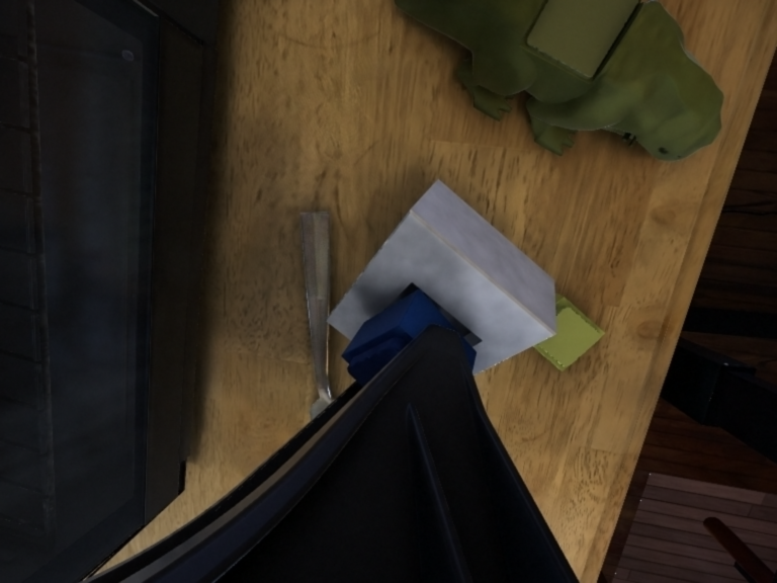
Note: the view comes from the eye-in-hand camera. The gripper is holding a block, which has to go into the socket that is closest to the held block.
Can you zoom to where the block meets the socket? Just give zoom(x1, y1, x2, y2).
zoom(310, 200, 530, 420)
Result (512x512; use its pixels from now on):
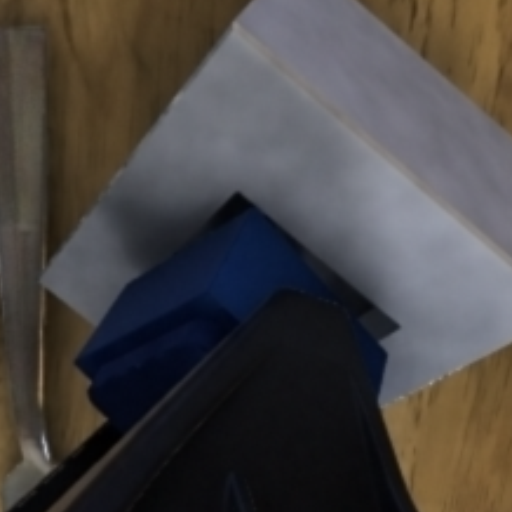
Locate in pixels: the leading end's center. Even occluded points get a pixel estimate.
(249, 316)
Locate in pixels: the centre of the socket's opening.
(257, 308)
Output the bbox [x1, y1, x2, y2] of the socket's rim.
[135, 190, 402, 404]
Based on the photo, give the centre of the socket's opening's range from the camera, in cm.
11.8 cm
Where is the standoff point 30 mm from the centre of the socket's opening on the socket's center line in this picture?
(189, 456)
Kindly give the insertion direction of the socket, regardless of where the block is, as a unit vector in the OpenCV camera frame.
[0.38, -0.56, 0.74]
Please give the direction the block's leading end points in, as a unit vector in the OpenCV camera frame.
[0.37, -0.56, 0.74]
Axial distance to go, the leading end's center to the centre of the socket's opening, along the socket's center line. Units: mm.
2.3 mm
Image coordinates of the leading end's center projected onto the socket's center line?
(253, 317)
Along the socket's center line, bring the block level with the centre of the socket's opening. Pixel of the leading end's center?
(253, 307)
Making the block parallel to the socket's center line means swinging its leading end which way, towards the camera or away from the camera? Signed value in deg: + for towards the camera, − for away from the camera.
0.2
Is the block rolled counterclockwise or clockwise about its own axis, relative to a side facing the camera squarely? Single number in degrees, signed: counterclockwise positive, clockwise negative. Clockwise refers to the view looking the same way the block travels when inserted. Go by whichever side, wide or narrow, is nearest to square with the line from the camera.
-29.9
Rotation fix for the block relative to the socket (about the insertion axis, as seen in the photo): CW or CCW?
CCW
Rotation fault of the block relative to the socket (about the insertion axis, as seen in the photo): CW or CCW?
CW
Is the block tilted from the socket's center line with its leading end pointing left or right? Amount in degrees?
0.5 degrees left
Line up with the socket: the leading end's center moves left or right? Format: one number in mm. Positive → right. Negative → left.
0.6
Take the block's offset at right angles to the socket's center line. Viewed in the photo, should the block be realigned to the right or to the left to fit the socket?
Right
